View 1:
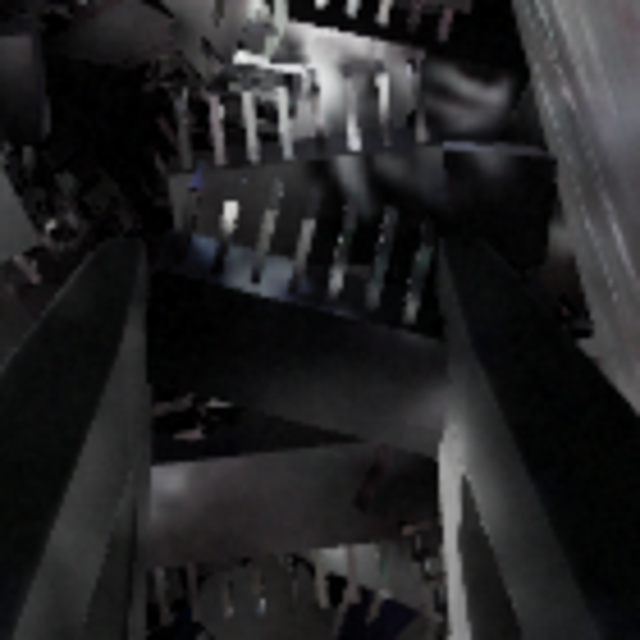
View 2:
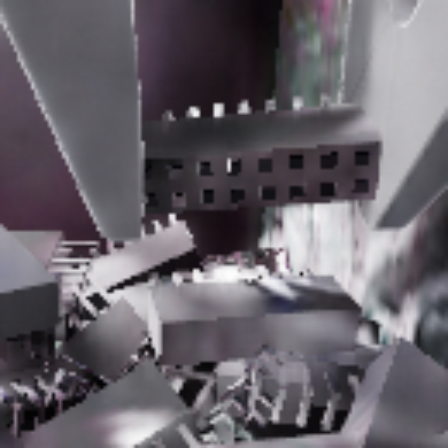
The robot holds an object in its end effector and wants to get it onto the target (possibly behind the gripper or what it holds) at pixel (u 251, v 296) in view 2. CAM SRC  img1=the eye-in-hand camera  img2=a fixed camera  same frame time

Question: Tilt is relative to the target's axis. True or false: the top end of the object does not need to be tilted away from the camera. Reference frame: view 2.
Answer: False
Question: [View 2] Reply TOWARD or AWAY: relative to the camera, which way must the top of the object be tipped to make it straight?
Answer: AWAY
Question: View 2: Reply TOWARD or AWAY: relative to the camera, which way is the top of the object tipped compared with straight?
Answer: TOWARD
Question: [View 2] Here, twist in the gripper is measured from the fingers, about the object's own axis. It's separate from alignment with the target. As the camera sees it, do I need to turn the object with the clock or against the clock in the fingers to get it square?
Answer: against
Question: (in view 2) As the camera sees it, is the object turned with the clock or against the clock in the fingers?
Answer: with
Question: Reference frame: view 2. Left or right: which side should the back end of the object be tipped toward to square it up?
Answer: Right
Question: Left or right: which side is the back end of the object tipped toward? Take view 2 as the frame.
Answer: Left
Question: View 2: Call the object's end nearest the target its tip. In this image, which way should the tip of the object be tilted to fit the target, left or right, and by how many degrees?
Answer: Left, 7 degrees
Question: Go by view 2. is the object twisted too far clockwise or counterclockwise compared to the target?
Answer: clockwise
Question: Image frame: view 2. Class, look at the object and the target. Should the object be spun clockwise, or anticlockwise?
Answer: anticlockwise
